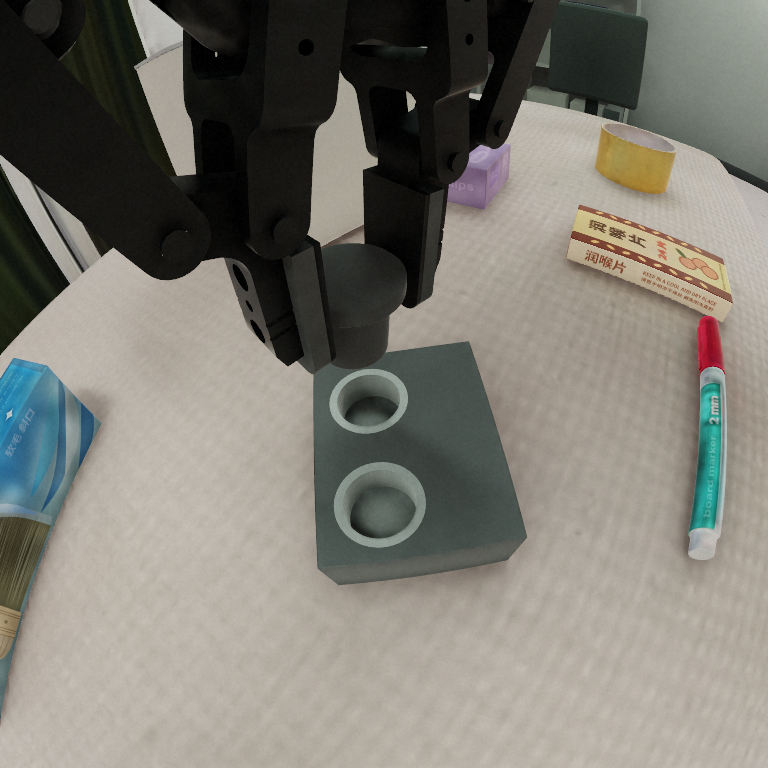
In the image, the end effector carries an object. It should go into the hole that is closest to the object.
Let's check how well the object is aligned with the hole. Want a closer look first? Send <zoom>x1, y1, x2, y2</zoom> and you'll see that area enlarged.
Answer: <zoom>230, 230, 520, 520</zoom>
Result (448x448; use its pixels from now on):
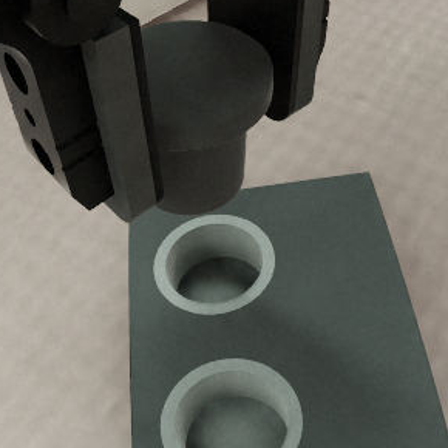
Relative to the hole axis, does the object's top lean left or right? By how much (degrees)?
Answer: Right, 5°
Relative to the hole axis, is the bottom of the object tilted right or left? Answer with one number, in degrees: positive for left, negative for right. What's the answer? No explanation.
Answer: 5
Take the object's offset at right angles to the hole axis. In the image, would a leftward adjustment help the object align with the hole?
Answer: No
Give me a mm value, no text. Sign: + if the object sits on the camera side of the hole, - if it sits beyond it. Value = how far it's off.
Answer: 1.7
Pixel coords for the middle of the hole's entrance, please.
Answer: (213, 261)
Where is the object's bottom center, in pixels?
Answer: (190, 177)
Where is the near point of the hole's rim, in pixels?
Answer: (222, 302)
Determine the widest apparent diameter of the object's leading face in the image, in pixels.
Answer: 107 px
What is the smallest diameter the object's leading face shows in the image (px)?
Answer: 78 px
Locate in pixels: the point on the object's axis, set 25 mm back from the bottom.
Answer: (183, 77)
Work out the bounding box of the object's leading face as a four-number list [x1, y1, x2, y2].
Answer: [137, 140, 244, 218]
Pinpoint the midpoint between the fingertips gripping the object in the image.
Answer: (187, 108)
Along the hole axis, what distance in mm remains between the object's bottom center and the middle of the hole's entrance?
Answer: 31.6 mm
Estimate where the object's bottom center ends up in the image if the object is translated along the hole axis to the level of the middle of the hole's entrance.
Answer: (210, 268)
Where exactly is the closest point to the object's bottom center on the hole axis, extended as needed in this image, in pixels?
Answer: (194, 170)
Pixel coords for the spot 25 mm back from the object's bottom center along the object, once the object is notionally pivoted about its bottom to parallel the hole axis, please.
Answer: (169, 78)
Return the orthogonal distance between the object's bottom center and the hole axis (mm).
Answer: 2.0 mm
